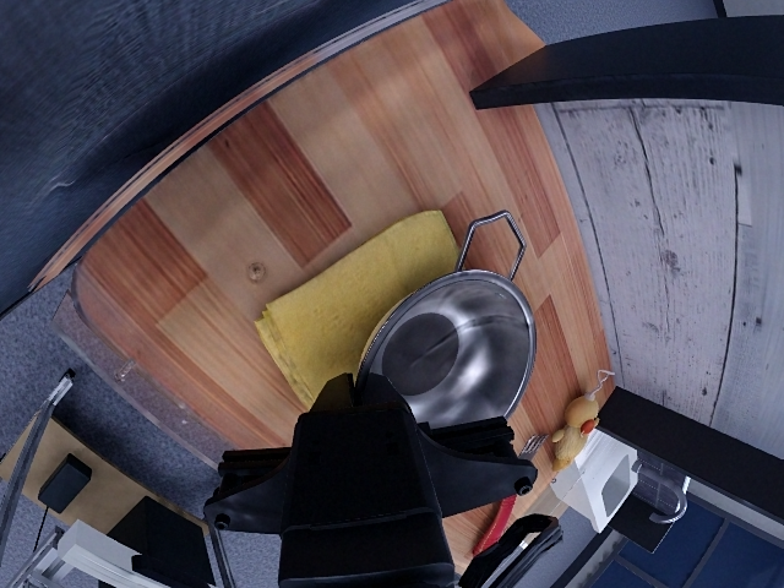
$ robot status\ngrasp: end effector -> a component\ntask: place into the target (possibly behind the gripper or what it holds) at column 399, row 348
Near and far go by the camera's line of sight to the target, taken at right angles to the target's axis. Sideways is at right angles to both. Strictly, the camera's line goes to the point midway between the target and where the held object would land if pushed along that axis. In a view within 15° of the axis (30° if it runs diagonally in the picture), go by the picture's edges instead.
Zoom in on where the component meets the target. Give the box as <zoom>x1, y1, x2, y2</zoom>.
<zoom>170, 70, 610, 510</zoom>
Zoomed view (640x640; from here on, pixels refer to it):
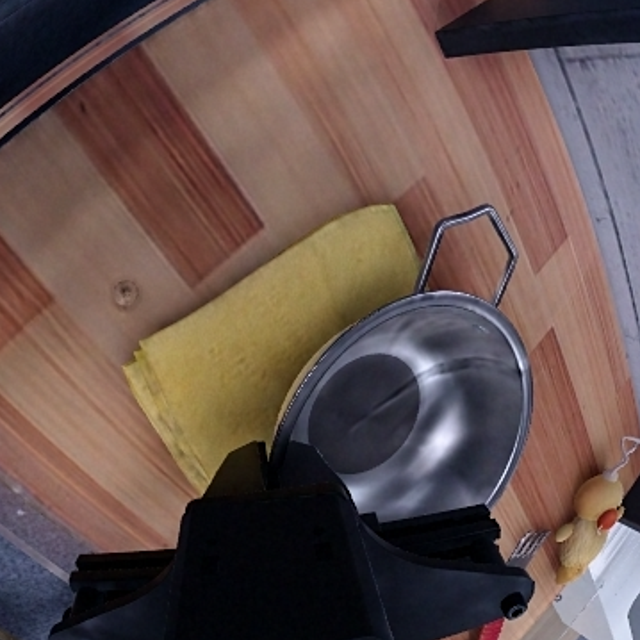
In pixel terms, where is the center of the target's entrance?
(333,406)
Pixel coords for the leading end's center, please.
(365,415)
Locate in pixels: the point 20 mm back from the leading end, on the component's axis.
(398,440)
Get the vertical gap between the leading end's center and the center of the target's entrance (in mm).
5.5
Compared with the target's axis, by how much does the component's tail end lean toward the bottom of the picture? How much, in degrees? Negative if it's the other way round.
3
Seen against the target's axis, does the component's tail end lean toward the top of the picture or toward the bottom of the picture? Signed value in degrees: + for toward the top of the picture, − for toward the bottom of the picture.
-3
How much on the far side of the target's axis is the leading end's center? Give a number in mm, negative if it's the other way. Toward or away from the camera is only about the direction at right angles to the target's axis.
9.5
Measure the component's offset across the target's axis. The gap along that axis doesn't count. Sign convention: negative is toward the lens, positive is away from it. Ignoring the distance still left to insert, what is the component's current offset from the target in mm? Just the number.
9.5
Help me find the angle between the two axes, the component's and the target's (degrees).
3
